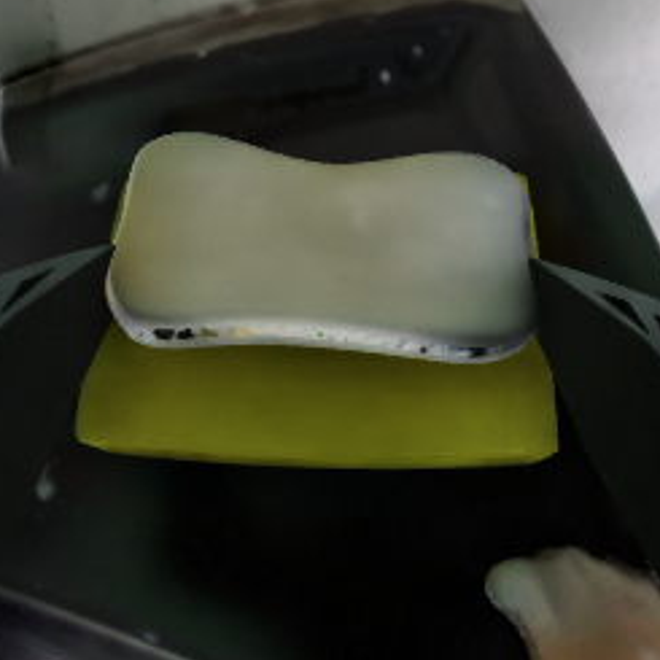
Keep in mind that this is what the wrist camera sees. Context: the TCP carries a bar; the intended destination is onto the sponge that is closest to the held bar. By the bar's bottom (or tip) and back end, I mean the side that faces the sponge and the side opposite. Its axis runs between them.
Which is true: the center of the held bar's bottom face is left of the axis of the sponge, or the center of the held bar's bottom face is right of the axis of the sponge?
right

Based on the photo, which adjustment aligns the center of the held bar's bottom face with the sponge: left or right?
left

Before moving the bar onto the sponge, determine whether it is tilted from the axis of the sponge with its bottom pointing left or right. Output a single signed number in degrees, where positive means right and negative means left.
-6

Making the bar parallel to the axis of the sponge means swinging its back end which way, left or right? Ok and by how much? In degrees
left, 6°

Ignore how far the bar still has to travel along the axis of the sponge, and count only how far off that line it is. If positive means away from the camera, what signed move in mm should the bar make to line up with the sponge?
-4.8 mm

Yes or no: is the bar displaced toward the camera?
No

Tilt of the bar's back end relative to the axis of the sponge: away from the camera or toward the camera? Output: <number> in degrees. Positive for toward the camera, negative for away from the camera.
-3

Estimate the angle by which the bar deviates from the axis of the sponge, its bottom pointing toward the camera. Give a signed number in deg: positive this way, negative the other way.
3

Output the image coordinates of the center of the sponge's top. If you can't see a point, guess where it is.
[311, 300]

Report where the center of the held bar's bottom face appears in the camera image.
[330, 260]

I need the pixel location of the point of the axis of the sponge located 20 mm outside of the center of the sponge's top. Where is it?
[303, 261]

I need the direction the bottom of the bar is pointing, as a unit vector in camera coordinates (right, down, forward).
[-0.11, 0.50, 0.86]

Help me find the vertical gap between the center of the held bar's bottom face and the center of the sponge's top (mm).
8.9 mm

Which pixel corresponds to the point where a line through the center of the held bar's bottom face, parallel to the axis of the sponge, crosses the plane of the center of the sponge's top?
[332, 276]
